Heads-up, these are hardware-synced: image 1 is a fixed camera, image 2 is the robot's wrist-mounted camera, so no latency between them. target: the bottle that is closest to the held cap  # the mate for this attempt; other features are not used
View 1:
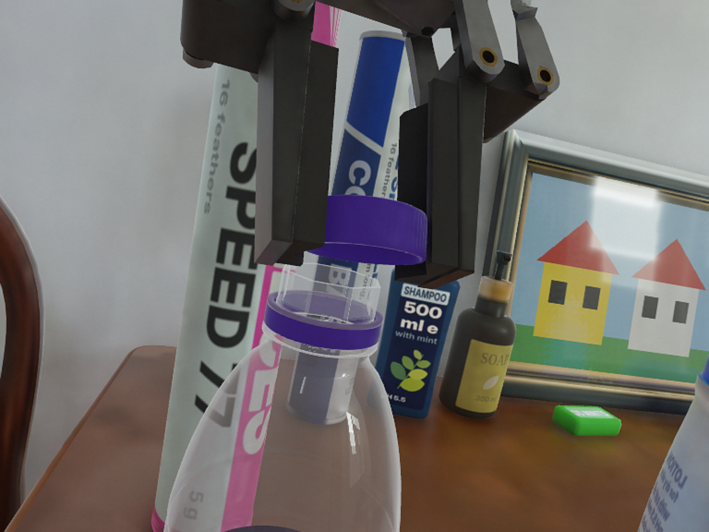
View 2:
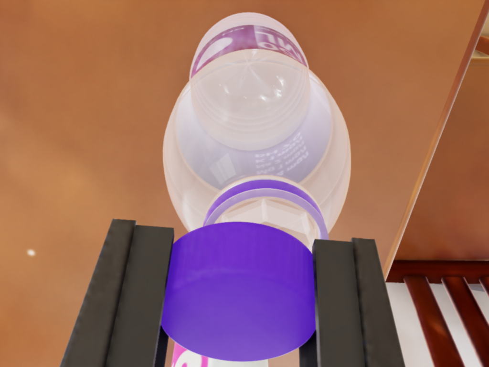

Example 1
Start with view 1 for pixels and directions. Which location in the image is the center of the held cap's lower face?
[362, 254]
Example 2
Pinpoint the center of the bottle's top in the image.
[332, 274]
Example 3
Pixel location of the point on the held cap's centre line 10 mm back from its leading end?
[366, 217]
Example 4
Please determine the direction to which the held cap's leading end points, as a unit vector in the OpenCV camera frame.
[-0.11, 0.99, -0.13]
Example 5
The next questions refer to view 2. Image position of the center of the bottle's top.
[266, 268]
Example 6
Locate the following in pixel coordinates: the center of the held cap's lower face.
[240, 274]
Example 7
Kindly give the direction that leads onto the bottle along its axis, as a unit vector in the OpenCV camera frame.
[-0.01, -0.42, 0.91]
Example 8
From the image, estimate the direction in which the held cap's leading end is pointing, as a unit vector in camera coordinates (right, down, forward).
[0.03, -0.67, 0.74]
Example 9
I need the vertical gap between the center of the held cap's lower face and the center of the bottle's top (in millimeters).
7 mm
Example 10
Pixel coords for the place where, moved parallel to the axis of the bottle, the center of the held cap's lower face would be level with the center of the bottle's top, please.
[239, 256]
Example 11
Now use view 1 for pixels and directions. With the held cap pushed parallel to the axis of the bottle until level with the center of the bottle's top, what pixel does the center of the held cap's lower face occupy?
[357, 280]
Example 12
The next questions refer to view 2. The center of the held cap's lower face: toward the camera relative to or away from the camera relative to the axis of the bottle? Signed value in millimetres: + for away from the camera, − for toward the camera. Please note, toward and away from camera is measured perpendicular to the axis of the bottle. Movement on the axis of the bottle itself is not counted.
-4
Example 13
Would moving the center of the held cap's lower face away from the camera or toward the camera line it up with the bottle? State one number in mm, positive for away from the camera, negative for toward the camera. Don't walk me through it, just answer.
4
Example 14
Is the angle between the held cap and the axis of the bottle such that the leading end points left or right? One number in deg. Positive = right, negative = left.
3
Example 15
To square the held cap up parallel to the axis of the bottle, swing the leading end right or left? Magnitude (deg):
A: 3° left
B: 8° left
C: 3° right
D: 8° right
A
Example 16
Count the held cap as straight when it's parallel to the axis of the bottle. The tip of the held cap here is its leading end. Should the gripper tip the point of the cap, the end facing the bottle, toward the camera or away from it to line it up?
Away from it
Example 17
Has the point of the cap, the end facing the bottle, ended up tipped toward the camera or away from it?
Toward the camera
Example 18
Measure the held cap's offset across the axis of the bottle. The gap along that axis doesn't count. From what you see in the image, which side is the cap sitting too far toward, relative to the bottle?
The left
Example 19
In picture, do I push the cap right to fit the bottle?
Yes
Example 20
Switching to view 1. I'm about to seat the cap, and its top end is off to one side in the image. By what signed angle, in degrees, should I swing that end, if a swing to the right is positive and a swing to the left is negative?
5°
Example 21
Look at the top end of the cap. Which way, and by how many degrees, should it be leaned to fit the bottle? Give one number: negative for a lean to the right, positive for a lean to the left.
-5°
